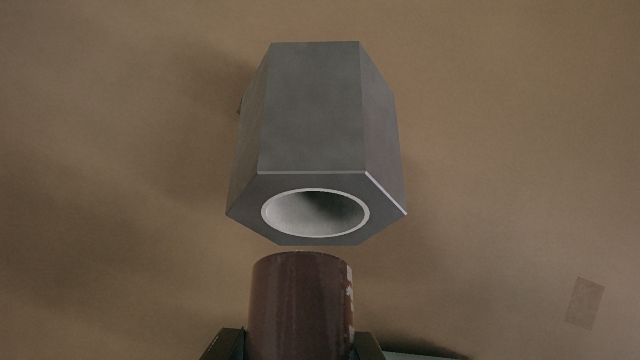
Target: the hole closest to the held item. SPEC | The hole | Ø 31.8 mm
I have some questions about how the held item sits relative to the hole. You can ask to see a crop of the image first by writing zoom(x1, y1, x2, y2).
zoom(180, 130, 410, 360)
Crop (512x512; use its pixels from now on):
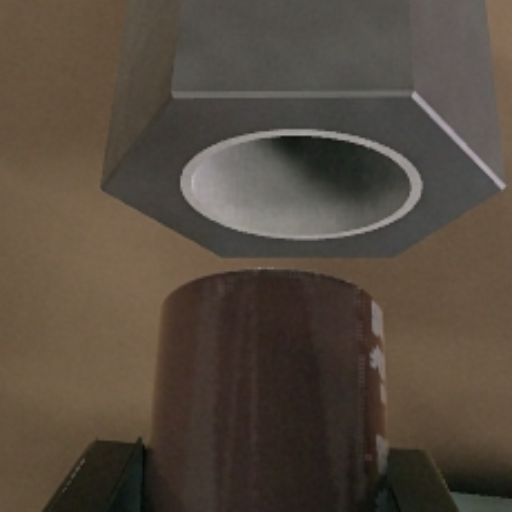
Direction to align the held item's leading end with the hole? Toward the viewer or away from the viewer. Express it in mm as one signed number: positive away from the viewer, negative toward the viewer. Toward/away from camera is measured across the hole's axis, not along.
+2
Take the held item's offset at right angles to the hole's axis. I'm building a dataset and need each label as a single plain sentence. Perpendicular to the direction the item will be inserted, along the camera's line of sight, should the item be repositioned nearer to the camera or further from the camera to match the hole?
It should be repositioned further from the camera.
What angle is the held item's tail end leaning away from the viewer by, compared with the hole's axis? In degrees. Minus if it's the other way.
-1
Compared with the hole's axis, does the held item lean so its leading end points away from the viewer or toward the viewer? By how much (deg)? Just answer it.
1° away
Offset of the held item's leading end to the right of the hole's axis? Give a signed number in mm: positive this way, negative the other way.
-4
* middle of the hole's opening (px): (301,190)
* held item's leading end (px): (271,308)
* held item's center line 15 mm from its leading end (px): (269,424)
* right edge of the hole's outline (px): (410,193)
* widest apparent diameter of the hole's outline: 219 px
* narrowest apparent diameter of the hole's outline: 99 px
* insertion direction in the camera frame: [0.01, -0.85, 0.53]
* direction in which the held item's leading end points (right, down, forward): [0.00, -0.84, 0.54]
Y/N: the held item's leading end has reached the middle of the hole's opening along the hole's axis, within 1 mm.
no
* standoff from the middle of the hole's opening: 18 mm
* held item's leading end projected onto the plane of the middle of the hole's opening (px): (276,184)
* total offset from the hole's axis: 4 mm
